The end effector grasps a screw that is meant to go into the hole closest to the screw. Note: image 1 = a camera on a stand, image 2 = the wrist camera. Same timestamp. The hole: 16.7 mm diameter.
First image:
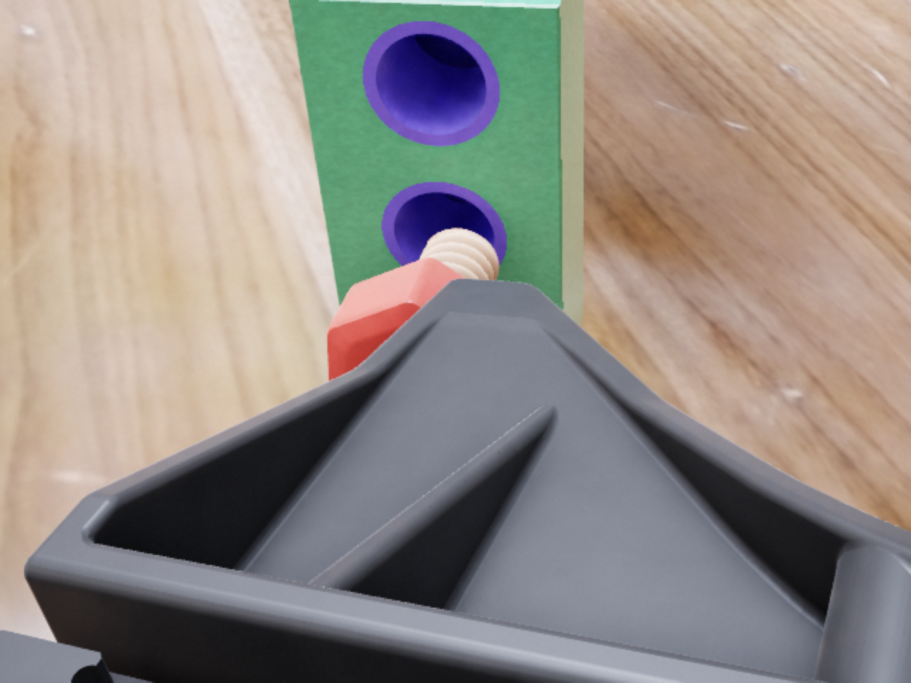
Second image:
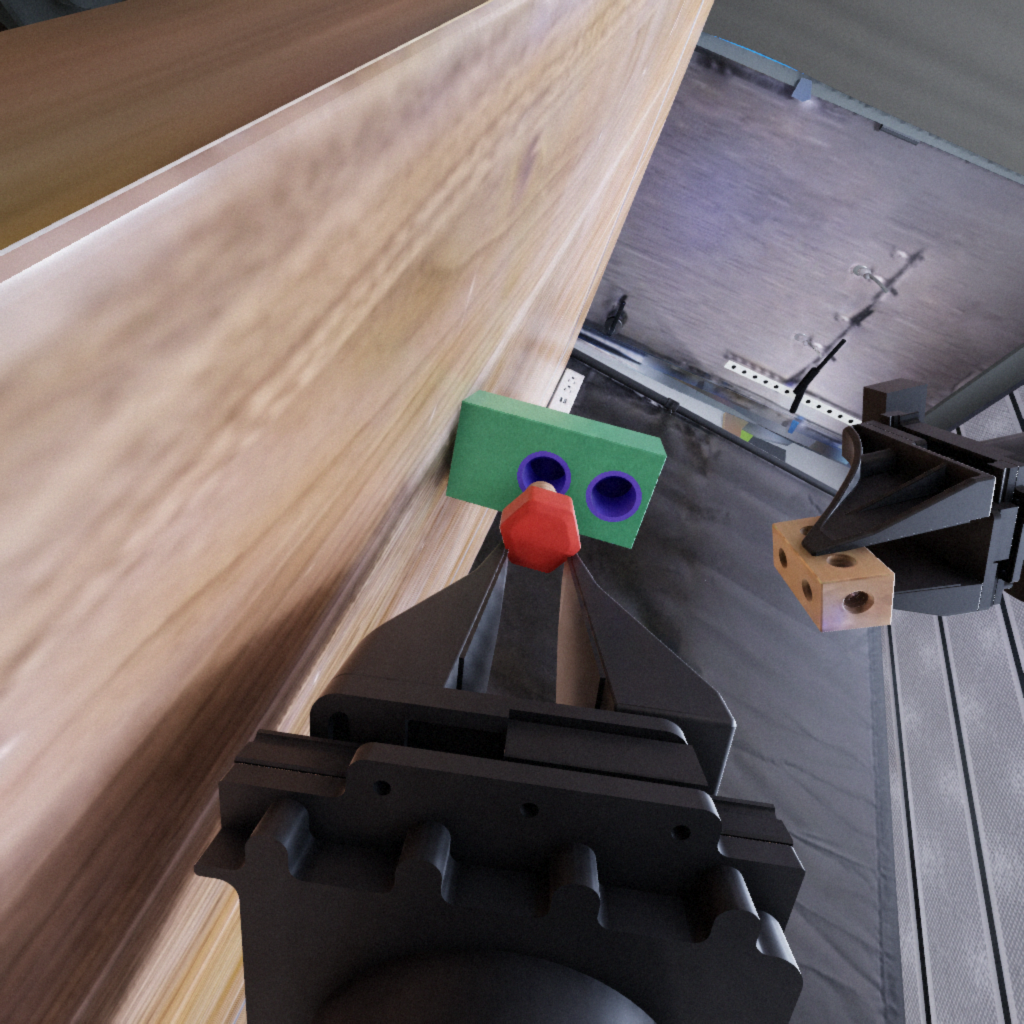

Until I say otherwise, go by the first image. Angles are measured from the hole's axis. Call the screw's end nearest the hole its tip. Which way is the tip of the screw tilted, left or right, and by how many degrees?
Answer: Right, 3 degrees
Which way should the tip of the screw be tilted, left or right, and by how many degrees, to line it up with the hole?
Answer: Left, 3 degrees
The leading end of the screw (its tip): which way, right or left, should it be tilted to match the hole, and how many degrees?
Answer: Left, 3°
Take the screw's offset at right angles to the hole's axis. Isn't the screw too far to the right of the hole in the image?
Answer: Yes
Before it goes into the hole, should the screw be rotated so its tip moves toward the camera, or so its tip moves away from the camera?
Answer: It should be rotated so its tip moves toward the camera.
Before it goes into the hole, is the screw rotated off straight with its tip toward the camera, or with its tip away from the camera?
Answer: It's rotated with its tip away from the camera.
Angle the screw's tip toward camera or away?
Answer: toward
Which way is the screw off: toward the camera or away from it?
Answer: Toward the camera, 2.3 mm.
